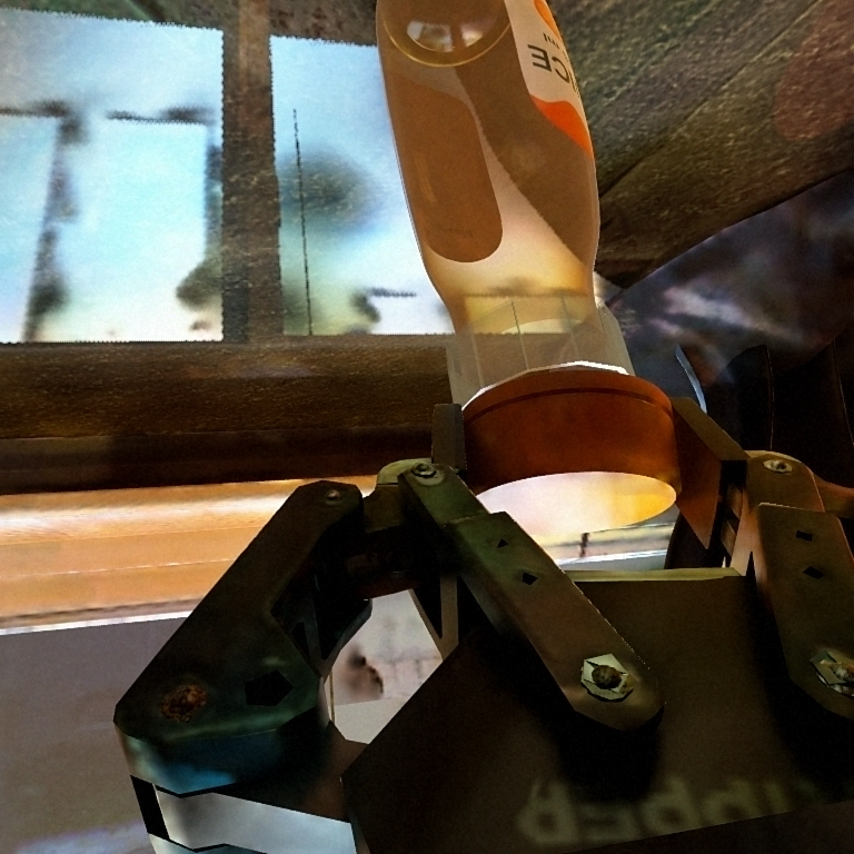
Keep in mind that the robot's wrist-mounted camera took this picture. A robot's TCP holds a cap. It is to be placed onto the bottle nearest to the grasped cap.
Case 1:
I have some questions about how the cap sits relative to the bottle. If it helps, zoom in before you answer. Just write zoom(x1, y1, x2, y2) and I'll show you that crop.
zoom(350, 250, 700, 600)
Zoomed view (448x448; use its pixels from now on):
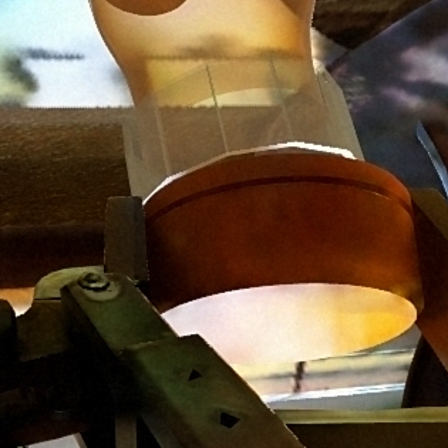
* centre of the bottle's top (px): (249, 205)
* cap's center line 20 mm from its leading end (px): (277, 311)
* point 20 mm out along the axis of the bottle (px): (271, 296)
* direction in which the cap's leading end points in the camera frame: [0.00, -0.90, 0.43]
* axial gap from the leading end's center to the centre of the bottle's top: 3.8 mm
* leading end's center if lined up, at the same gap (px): (253, 222)
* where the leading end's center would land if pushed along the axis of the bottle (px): (264, 201)
